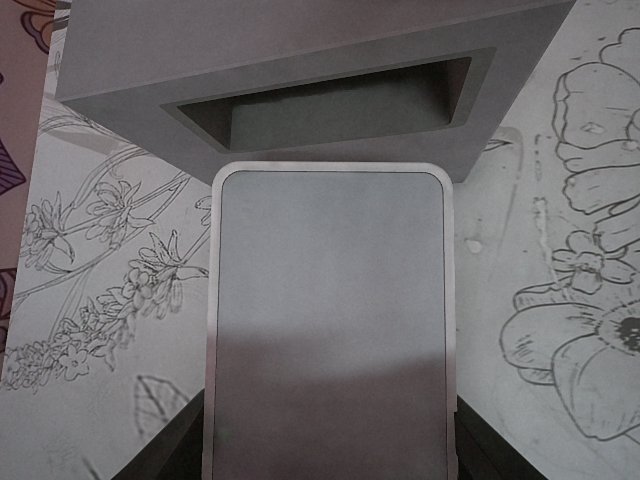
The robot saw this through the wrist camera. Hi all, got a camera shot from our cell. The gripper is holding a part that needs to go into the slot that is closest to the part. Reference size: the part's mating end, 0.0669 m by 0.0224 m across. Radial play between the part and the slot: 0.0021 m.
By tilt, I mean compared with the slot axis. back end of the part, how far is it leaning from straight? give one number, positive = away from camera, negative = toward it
+5°

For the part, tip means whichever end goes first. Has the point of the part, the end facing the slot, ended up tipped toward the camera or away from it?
Toward the camera

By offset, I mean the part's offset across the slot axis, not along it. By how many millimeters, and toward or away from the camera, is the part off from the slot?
14 mm away from the camera.

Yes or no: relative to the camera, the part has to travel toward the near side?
Yes

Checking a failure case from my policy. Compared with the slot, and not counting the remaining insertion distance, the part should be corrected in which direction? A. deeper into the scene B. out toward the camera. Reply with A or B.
B

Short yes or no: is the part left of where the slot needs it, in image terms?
No
